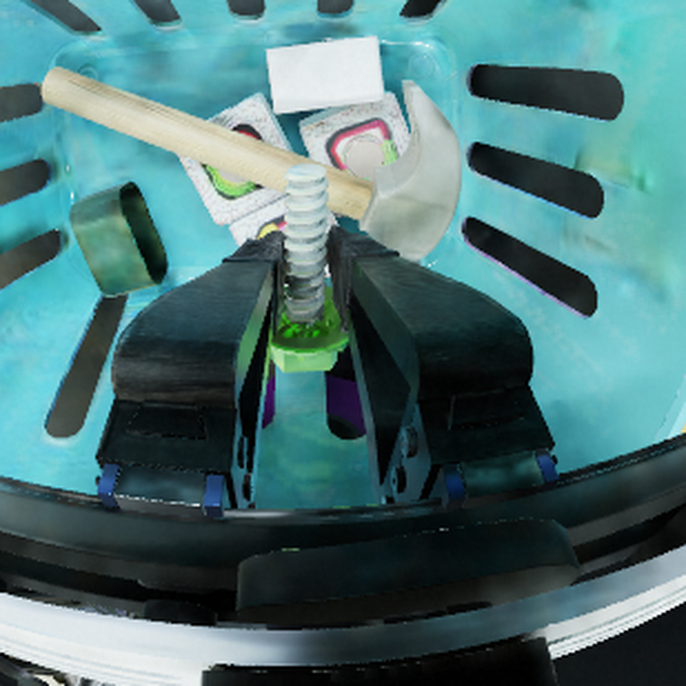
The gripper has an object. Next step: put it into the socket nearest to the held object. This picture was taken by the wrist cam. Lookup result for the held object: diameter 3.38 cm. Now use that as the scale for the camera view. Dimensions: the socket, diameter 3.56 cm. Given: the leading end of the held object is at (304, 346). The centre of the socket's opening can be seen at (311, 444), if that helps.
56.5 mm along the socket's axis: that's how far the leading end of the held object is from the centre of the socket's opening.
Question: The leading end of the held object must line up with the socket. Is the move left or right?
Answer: right
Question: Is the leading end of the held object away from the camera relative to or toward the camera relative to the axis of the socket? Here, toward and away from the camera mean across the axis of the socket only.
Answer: toward
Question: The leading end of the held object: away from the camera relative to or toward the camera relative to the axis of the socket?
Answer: toward
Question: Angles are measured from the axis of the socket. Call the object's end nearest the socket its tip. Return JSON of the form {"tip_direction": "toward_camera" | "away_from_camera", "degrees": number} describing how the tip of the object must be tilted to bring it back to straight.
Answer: {"tip_direction": "toward_camera", "degrees": 8.6}
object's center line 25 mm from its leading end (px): (305, 280)
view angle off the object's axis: 48.4°
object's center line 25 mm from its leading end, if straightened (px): (304, 274)
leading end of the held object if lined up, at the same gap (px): (314, 324)
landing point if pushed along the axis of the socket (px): (302, 469)
